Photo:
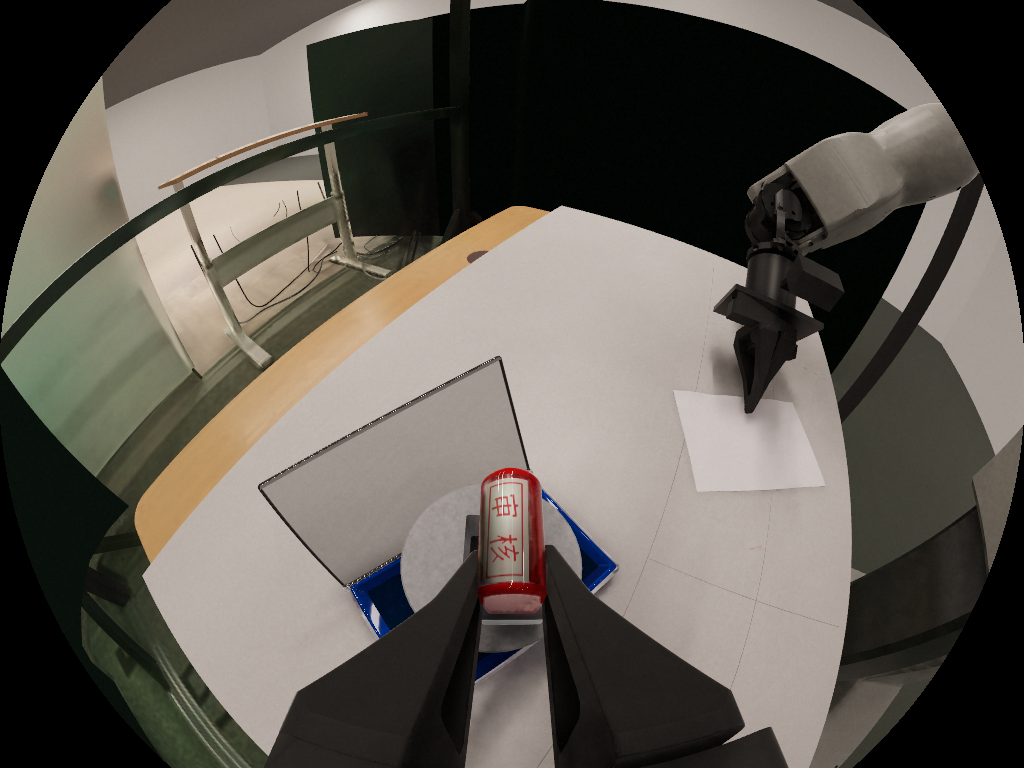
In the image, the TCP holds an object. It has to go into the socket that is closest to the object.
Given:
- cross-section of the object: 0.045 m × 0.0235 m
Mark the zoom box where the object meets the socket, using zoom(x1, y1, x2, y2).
zoom(390, 460, 630, 700)
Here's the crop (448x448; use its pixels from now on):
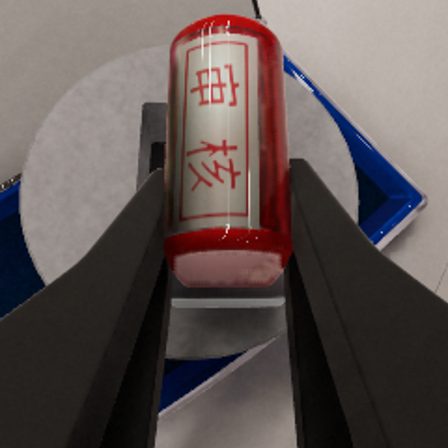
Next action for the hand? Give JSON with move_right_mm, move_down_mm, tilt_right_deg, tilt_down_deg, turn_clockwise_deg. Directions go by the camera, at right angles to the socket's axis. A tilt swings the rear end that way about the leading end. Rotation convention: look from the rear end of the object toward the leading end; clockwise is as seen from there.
{"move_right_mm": -8.5, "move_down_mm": -5.9, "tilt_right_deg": 2, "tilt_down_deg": 2, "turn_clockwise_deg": 1}
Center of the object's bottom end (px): (226, 209)
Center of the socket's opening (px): (188, 192)
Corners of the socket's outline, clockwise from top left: (142, 101), (241, 105), (240, 287), (130, 283)
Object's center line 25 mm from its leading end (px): (226, 177)
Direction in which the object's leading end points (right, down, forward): [-0.01, 0.71, 0.71]
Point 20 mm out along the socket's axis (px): (186, 170)
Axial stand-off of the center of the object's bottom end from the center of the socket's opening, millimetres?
Unclear when looking along the axis: about 0 to 13 mm. A look from the side would settle it.
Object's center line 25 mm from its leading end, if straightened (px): (230, 182)
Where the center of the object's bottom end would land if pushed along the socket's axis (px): (225, 216)
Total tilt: 3 deg
